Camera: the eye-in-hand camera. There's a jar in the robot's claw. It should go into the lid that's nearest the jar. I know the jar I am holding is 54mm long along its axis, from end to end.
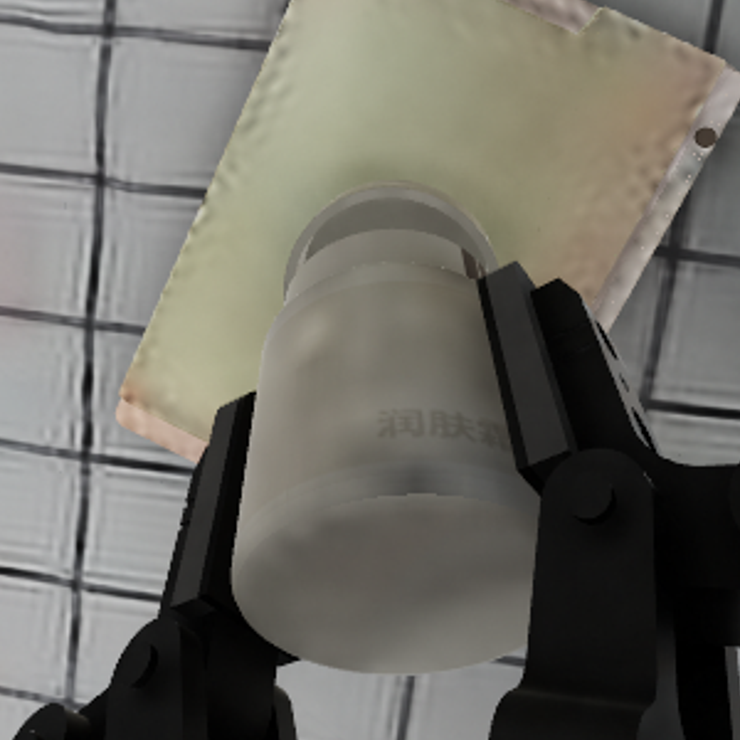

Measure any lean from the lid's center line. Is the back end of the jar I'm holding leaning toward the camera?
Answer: No.
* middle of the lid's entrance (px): [391, 296]
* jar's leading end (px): [390, 313]
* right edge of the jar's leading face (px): [493, 321]
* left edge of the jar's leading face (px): [284, 305]
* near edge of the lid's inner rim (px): [410, 199]
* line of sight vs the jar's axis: 44 degrees
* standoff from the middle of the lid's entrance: 10.8 mm
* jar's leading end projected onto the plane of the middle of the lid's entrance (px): [393, 296]
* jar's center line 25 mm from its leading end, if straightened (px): [380, 364]
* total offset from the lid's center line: 0.4 mm
